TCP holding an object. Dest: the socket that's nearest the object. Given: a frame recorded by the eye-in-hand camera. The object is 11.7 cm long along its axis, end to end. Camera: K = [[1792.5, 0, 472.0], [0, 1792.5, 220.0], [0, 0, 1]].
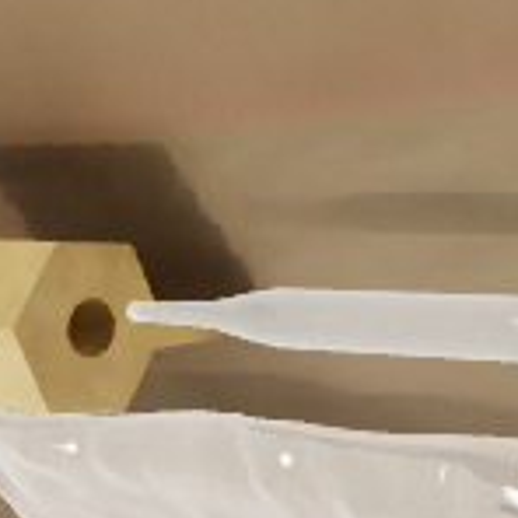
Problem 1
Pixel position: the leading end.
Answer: [135, 310]
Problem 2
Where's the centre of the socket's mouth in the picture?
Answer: [91, 328]
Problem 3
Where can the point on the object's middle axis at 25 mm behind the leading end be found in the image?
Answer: [277, 317]
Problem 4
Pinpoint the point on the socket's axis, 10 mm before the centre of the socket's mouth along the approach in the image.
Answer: [143, 331]
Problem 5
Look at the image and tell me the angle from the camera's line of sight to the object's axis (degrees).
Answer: 41
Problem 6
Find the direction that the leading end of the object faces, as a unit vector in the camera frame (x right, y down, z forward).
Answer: [-0.79, 0.00, 0.62]
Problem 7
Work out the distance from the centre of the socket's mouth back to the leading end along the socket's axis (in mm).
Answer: 6.1
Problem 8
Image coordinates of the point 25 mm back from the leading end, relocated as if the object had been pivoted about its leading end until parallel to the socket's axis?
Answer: [275, 319]
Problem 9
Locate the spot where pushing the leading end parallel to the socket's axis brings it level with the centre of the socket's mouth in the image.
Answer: [103, 308]
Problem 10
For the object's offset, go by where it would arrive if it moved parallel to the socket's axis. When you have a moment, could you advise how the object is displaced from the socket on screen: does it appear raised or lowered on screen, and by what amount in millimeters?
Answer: Raised, 2.6 mm
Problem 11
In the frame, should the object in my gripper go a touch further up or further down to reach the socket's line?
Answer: down
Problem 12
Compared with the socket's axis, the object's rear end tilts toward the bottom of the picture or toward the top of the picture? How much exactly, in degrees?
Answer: 1 deg up
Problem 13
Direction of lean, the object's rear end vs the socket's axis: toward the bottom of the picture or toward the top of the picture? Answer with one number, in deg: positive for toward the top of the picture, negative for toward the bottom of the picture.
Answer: 1
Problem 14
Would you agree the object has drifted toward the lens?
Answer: No
